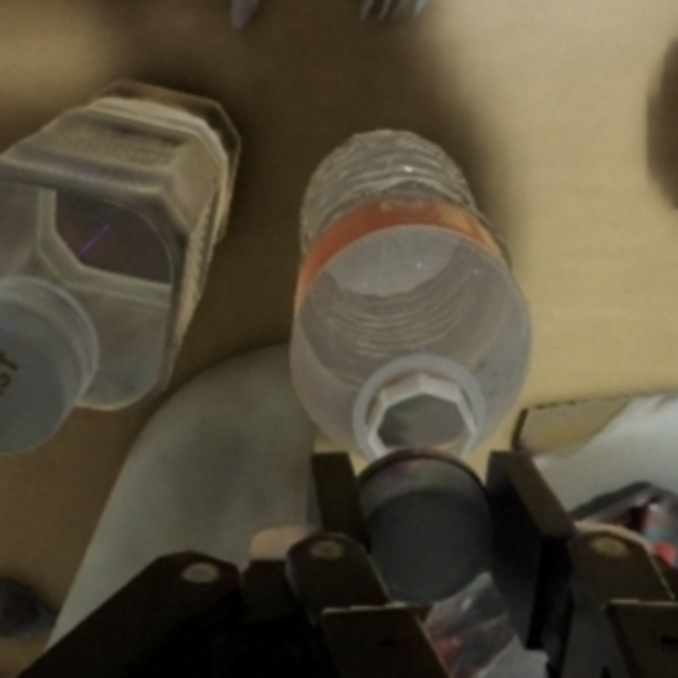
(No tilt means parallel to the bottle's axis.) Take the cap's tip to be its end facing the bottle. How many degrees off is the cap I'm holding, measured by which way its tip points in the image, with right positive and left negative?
-6°

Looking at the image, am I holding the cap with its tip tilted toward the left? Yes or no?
Yes

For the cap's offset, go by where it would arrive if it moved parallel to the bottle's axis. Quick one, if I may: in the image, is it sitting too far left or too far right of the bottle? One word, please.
left

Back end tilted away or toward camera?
toward

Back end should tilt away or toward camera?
away

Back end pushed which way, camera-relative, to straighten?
Away from the camera.
